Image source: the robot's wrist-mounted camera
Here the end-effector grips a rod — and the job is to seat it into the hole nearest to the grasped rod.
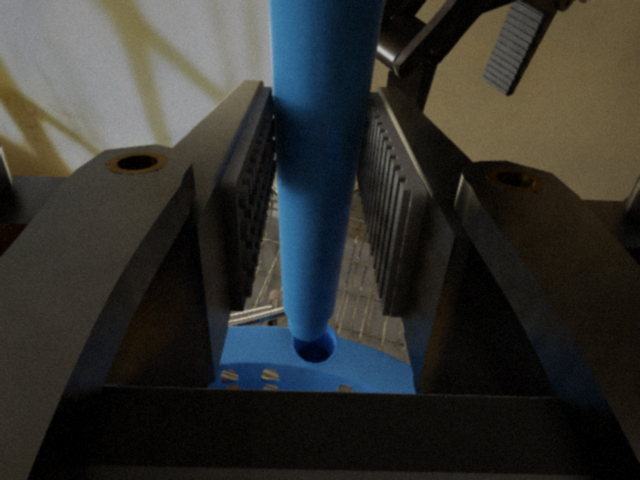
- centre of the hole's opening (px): (315, 342)
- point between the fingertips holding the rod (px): (318, 137)
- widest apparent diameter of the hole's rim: 42 px
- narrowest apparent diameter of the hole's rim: 39 px
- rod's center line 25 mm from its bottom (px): (309, 295)
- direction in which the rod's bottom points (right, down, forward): [-0.05, 0.60, 0.80]
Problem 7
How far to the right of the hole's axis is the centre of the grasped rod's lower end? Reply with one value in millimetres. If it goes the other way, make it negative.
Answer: -4
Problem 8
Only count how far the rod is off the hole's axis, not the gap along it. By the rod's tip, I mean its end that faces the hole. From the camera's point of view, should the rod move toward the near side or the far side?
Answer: Toward the near side.
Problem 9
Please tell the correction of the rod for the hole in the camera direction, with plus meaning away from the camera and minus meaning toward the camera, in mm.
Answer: -2 mm
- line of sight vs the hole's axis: 23°
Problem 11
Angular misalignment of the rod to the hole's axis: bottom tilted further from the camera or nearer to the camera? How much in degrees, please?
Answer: 1° nearer
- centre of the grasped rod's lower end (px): (307, 323)
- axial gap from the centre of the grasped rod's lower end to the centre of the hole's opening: 16 mm
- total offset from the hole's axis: 4 mm
